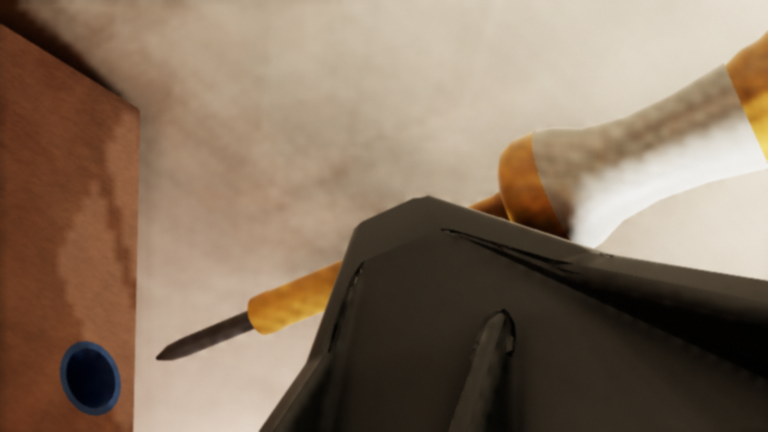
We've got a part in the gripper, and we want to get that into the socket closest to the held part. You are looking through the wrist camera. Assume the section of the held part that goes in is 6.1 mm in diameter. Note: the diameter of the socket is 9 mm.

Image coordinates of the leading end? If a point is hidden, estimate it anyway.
[157, 358]
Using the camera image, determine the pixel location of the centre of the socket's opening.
[91, 377]
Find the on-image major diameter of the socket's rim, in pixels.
62 px
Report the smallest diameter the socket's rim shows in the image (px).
47 px
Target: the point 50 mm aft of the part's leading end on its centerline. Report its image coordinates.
[429, 245]
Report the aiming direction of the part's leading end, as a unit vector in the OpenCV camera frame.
[-0.83, 0.37, 0.41]
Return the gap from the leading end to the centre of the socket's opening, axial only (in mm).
2.0 mm
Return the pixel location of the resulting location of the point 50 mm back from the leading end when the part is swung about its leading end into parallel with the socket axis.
[429, 245]
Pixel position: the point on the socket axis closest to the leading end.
[100, 373]
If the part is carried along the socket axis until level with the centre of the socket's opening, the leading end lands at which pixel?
[148, 362]
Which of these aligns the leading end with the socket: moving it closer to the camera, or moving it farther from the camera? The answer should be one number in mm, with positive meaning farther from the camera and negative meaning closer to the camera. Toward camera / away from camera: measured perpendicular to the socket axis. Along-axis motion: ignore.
-12.2
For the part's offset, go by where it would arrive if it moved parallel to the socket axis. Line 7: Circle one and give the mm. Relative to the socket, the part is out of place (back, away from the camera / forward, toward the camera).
Back, away from the camera, 12.2 mm
